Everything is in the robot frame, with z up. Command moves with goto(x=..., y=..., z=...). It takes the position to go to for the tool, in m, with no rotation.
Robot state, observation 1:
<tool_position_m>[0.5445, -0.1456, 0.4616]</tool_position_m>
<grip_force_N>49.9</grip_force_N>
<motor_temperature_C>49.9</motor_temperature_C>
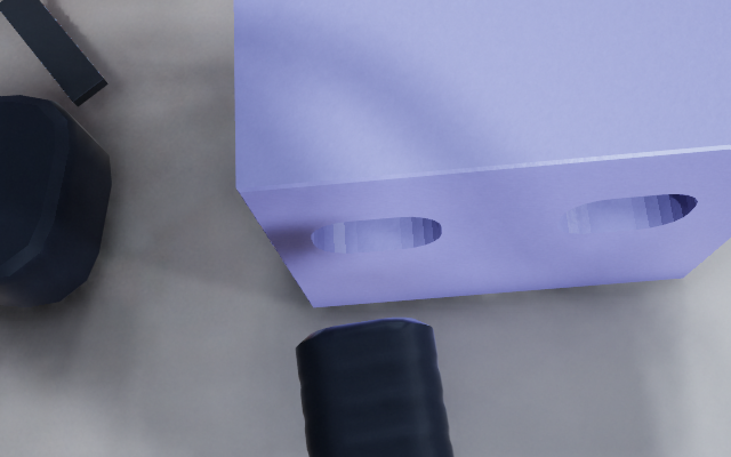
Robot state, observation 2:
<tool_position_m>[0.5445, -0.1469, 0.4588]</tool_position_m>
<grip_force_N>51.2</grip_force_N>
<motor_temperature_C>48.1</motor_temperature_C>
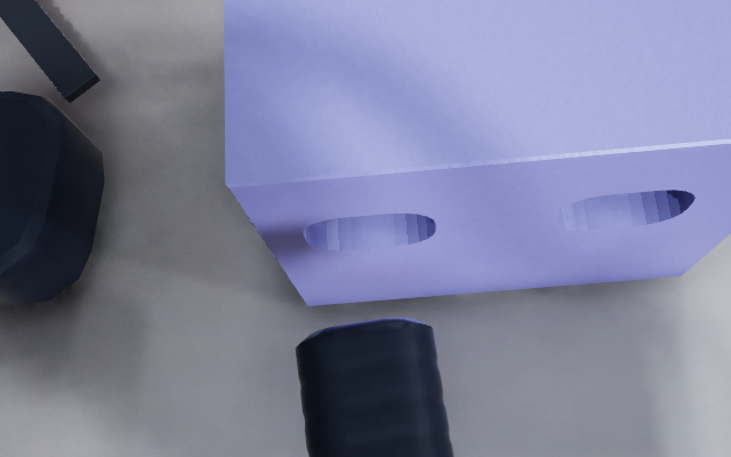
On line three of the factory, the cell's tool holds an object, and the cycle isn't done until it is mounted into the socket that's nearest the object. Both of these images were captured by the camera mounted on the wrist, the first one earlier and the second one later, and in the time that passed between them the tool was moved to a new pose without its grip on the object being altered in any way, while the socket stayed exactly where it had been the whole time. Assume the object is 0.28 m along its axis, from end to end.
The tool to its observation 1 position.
goto(x=0.5445, y=-0.1456, z=0.4616)
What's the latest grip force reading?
51.2 N
